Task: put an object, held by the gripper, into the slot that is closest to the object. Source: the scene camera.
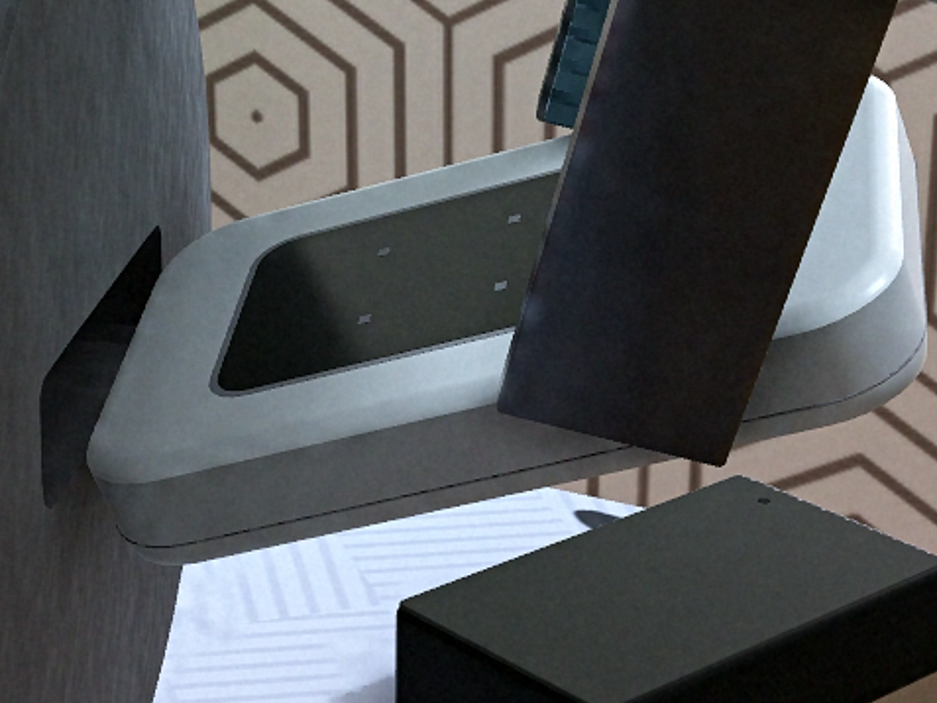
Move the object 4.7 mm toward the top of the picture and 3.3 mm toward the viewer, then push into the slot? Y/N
No. Tilt the object's back end 16° toward the bottom of the picture and 11° away from the viewer, pivoting on its leading end. Twist it 11° clockwise, as seen from its back end. Then make that move, and guide it straight in.
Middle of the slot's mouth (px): [106, 358]
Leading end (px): [139, 400]
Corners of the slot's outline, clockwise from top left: [161, 217], [163, 336], [43, 521], [38, 383]
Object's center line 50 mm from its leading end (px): [539, 303]
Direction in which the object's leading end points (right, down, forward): [-0.92, 0.23, 0.31]
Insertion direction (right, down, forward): [-0.99, -0.06, 0.16]
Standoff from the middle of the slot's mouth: 3.6 mm
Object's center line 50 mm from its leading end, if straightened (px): [562, 428]
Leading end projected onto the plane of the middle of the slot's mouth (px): [110, 398]
